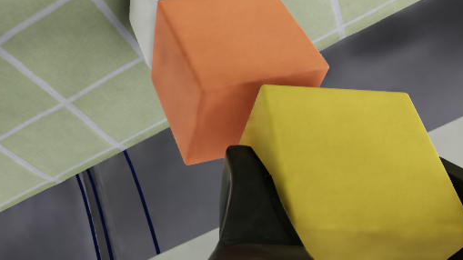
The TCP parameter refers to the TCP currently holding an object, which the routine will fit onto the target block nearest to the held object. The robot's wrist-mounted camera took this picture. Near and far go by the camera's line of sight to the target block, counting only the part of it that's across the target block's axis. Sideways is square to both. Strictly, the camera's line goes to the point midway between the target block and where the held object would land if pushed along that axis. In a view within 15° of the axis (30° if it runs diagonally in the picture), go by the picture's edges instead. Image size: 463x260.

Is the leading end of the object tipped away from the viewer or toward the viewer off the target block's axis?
Away
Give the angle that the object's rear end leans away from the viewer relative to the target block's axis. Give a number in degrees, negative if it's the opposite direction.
-10
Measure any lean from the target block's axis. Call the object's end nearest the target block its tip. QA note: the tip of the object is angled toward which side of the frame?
Right
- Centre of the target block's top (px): (253, 120)
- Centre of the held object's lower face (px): (311, 129)
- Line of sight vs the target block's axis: 62°
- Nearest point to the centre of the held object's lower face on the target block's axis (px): (268, 149)
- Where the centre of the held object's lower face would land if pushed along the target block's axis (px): (293, 101)
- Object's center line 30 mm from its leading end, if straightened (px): (380, 242)
